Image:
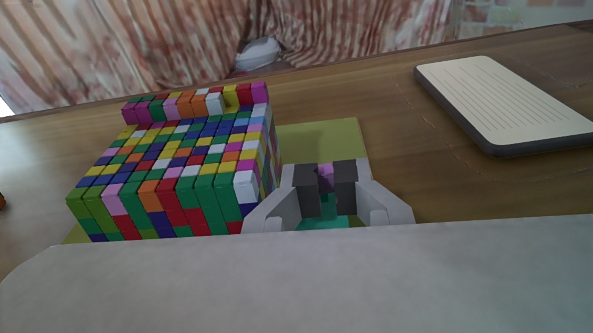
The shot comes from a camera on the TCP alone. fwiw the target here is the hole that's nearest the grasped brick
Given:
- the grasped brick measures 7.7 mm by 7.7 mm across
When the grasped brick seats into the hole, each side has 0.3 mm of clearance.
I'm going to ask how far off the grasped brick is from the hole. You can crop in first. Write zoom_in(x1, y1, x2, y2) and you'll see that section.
zoom_in(290, 150, 390, 250)
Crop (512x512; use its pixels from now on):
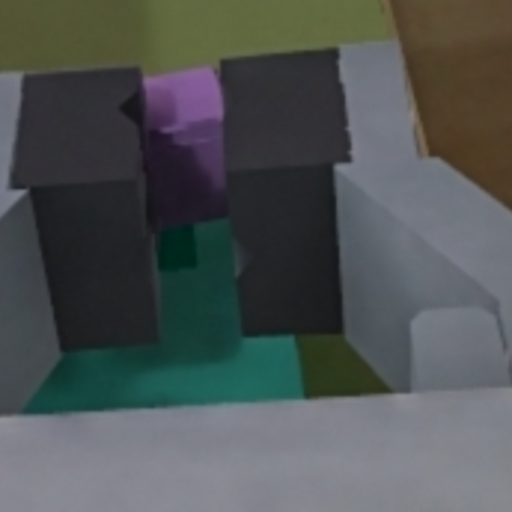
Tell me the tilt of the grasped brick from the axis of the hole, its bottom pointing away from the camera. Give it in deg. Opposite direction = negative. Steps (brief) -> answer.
If it were straight, the grasped brick would be seen about 51° from end-on
It's seen about 47° from end-on
Its top leans 51 - 47 = 4° nearer to the camera, so its bottom points further from the camera
So: +4
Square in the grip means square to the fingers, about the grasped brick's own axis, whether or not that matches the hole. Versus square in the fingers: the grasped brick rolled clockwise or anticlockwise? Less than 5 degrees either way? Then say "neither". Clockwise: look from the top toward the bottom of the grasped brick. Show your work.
Across its bottom, its midline runs from [150, 202] to [235, 186]
Square in the fingers, that would run from [149, 197] to [236, 191]
So it's rolled about 10° anticlockwise
So: anticlockwise
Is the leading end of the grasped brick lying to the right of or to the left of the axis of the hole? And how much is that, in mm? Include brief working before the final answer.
Bottom at [193, 194], hole at [151, 244]
Gap along the axis ≈ 12.8 mm
Pushed straight in, it lands at [205, 301]
Its miss has a component of 46.2 px to the right
Scale that way ≈ 10.61 px/mm
Offset = 46.2 / 10.61 = 4.4 mm
So: right, 4.4 mm
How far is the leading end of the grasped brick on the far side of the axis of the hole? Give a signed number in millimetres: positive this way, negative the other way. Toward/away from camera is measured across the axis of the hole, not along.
-9.0
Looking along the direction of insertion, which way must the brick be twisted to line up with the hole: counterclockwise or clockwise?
clockwise
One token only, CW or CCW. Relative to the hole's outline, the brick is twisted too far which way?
CCW
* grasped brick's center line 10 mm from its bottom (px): [182, 109]
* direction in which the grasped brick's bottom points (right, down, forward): [0.15, 0.76, 0.63]
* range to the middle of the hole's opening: 17.7 cm
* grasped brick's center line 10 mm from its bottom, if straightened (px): [182, 104]
